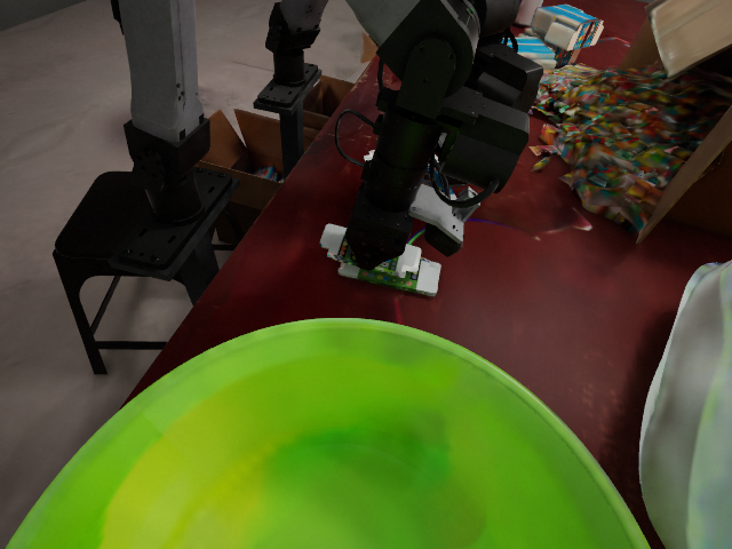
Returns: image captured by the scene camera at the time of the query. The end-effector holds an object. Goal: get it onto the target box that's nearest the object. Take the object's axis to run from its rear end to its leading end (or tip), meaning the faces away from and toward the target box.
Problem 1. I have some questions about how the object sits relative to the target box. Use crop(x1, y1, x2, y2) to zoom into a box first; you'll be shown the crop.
crop(250, 140, 490, 380)
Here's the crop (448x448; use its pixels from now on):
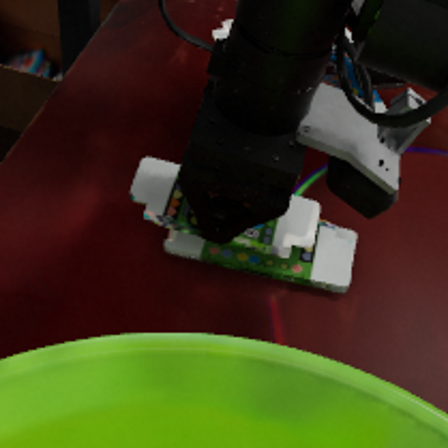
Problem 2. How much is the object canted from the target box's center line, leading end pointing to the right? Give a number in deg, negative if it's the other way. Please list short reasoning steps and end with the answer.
Leading end at x=224, y=209
10 mm back along its center line: x=226, y=199
If it were straight, that would be at x=225, y=199
The difference has a component of 1.1 px to the right
At about 1.45 px/mm, that's 1.1 / 1.45 = 0.8 mm
Its rear end leans asin(0.8 / 10) = 5° that way, so its leading end points to the left
=> -5
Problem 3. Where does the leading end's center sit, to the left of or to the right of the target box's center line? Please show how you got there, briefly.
Leading end at x=224, y=209, target box at x=262, y=236
Gap along the axis ≈ 18.9 mm
Pushed straight on, it lands at x=221, y=227
Its miss has a component of 41.7 px to the left
Scale that way ≈ 1.39 px/mm
Offset = 41.7 / 1.39 = 30.0 mm
=> Left
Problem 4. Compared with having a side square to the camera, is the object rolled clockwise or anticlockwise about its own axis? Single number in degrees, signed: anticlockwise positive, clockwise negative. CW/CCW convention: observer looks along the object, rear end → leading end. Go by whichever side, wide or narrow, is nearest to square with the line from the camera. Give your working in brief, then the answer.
Across its leading end, its midline runs from x=132, y=184 to x=315, y=234
Square to the camera, that would run from x=132, y=184 to x=315, y=234
So it's rolled about 0°
=> 0
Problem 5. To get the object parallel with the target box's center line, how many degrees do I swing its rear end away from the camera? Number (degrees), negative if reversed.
1
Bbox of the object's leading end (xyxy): [131, 159, 319, 256]
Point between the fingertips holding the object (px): x=221, y=209
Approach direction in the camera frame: [-0.10, 0.65, 0.76]
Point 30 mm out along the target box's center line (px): x=268, y=207
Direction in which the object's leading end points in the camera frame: [-0.17, 0.62, 0.76]
